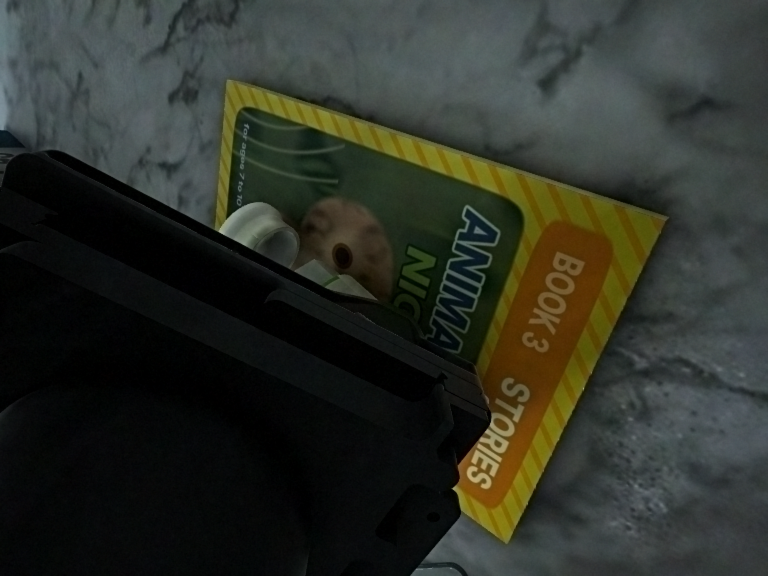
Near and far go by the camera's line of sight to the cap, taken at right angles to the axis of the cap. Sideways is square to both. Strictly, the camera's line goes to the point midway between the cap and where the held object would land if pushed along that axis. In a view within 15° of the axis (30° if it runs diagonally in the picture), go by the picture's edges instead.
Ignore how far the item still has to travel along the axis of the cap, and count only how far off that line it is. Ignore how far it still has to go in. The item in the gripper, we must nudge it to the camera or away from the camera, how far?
To the camera, 5 mm.

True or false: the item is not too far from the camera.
False

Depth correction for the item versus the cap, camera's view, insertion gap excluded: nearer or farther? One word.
nearer

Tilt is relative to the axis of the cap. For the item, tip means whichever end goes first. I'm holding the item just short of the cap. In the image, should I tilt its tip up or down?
Down

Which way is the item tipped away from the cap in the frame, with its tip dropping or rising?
rising

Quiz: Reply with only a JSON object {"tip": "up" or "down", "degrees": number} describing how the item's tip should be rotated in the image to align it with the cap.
{"tip": "down", "degrees": 5}
